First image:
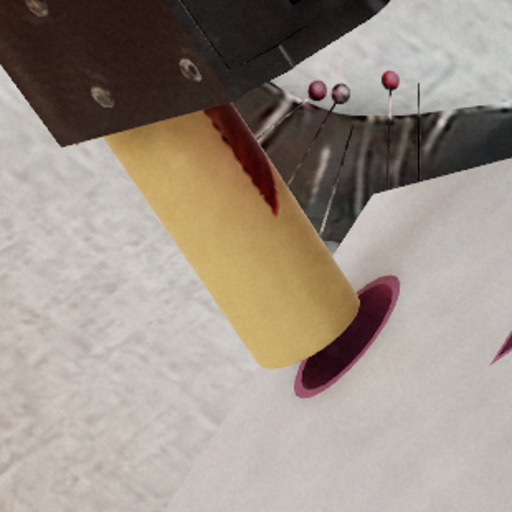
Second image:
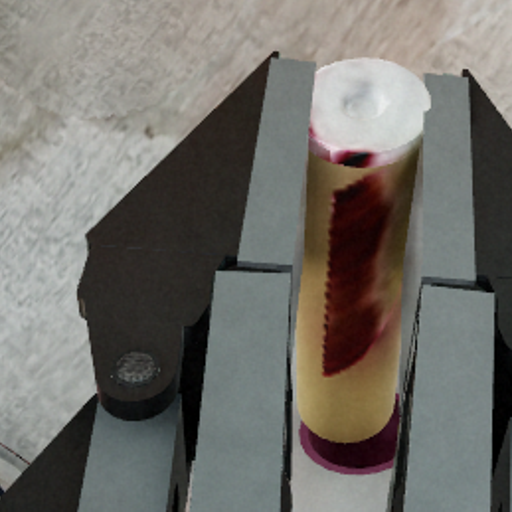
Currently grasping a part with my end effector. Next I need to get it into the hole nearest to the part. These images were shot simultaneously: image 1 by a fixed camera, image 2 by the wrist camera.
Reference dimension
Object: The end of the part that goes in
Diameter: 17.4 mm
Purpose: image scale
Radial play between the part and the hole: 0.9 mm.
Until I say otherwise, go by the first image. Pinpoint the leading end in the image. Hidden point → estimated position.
[308, 331]
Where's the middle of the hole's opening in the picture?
[346, 336]
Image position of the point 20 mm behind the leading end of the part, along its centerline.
[234, 220]
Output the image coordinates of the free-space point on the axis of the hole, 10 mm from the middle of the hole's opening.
[294, 293]
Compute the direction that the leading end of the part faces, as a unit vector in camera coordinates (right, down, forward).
[0.51, 0.78, 0.37]
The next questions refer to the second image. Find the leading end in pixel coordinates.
[345, 400]
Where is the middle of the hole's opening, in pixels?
[361, 428]
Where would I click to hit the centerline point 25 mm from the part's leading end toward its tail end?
[350, 316]
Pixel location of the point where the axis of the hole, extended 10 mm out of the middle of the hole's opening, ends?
[359, 386]
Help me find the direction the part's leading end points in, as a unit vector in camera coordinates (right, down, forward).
[-0.10, 0.66, 0.75]
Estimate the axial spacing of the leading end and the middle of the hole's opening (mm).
5.2
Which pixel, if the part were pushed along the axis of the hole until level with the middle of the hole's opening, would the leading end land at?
[347, 422]
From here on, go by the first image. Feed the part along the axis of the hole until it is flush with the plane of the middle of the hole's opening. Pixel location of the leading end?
[335, 353]
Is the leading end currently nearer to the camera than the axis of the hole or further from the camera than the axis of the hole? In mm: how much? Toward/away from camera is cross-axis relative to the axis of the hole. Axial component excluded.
1.2 mm nearer
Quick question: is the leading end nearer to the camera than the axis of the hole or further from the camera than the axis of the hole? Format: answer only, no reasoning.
nearer
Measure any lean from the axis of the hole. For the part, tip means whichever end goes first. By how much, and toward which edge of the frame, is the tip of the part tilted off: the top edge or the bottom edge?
15.7° toward the bottom edge
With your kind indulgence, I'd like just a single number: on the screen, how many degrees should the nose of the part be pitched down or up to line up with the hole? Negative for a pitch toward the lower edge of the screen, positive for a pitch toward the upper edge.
+15.7°
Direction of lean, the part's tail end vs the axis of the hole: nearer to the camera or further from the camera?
nearer
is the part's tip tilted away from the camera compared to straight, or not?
yes
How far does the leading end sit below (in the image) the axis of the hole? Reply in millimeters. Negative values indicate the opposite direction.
2.9
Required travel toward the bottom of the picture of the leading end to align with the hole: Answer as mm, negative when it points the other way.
-2.9
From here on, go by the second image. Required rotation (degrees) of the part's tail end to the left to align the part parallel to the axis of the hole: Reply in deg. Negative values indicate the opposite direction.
3.7
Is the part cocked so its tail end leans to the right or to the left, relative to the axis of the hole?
right
